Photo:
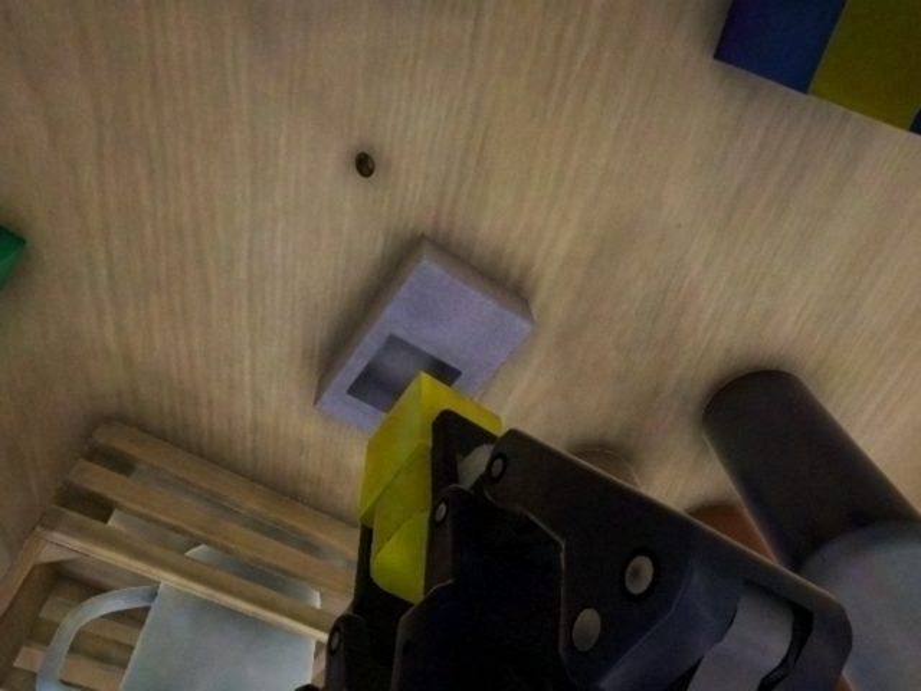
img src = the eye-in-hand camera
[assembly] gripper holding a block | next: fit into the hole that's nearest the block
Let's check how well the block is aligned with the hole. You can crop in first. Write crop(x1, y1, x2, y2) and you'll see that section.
crop(250, 220, 580, 550)
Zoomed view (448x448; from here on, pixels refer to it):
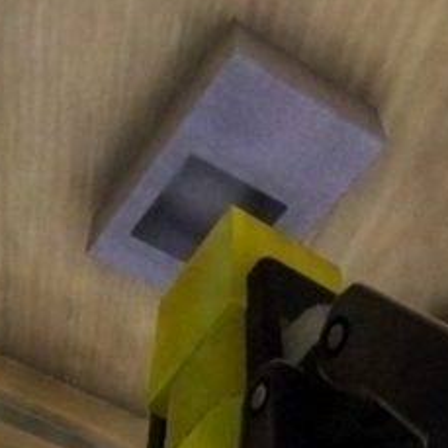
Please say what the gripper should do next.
Swing the block's back end 7° farther from the camera, pivoting on its leading end. Shift the block 10 mm left and 11 mm farther from the camera. Then slide it straight in.
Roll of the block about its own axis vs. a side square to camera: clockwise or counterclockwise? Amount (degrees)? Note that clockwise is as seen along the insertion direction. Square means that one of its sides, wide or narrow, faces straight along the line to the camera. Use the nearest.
clockwise, 36°
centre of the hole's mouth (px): (208, 220)
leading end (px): (249, 285)
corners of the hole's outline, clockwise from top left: (190, 152), (288, 206), (225, 282), (129, 234)
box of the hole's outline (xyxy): [129, 152, 288, 282]
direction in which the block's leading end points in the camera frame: [-0.06, -0.43, 0.90]
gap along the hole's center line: 42 mm
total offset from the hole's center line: 15 mm
